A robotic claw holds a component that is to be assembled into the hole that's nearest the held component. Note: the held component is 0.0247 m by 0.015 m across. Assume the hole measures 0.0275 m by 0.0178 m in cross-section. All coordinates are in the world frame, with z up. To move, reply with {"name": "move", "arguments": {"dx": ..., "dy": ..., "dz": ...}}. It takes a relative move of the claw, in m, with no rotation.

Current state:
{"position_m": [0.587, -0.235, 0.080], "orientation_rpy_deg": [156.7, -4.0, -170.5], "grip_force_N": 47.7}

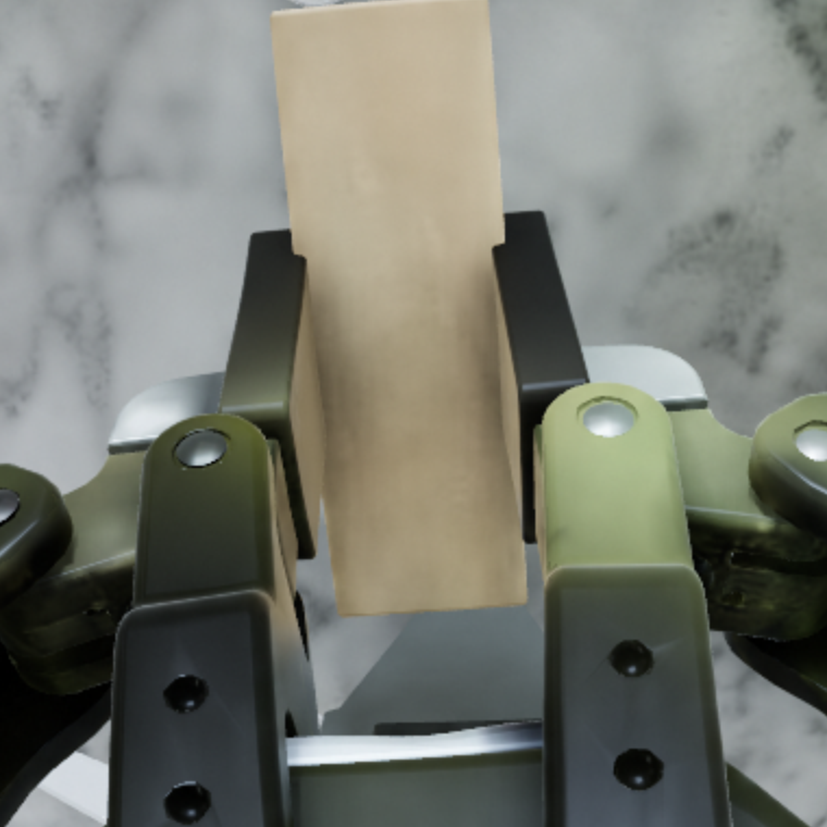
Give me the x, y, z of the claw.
[0.587, -0.235, 0.080]
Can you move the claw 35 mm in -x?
{"name": "move", "arguments": {"dx": -0.035, "dy": 0.000, "dz": 0.000}}
